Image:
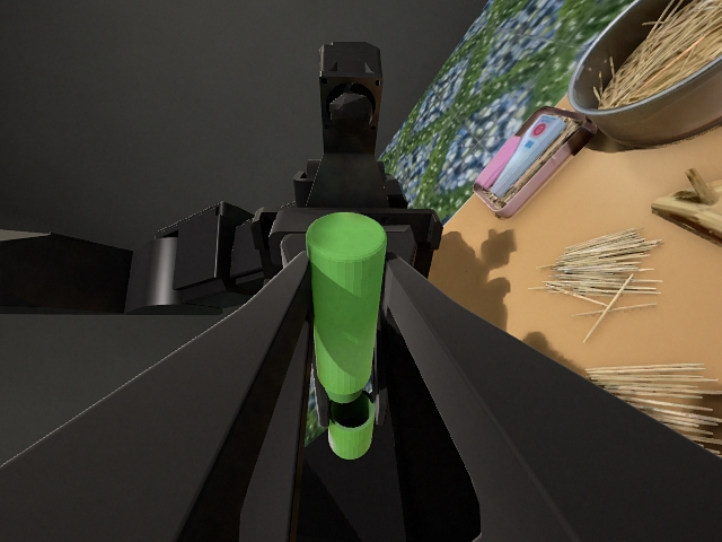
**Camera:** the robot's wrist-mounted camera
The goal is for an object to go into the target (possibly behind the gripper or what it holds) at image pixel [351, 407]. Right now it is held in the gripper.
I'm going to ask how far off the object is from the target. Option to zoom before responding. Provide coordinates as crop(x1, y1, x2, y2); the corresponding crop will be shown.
crop(310, 230, 550, 470)
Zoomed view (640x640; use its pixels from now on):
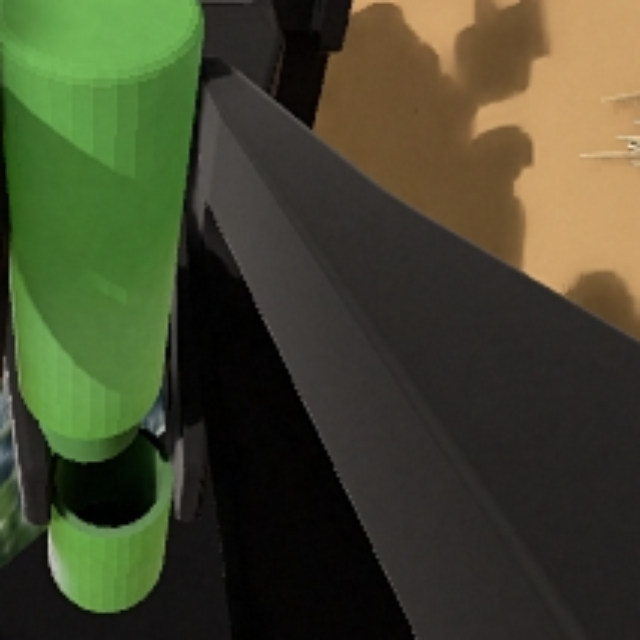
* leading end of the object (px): (89, 411)
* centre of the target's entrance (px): (109, 473)
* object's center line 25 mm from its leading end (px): (91, 304)
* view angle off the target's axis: 29°
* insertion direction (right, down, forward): [-0.04, 0.79, 0.61]
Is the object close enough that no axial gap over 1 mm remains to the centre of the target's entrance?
no
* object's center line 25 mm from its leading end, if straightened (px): (91, 293)
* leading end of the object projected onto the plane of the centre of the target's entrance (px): (88, 463)
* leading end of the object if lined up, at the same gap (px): (111, 422)
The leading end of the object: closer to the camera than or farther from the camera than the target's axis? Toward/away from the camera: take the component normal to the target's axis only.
farther
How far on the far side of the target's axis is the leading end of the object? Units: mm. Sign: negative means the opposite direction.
1.5
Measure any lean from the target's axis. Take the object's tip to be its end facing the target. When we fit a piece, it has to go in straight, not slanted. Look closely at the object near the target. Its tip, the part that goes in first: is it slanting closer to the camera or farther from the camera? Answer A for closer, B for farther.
B
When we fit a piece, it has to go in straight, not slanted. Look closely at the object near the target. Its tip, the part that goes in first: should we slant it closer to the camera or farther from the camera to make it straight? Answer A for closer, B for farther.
A
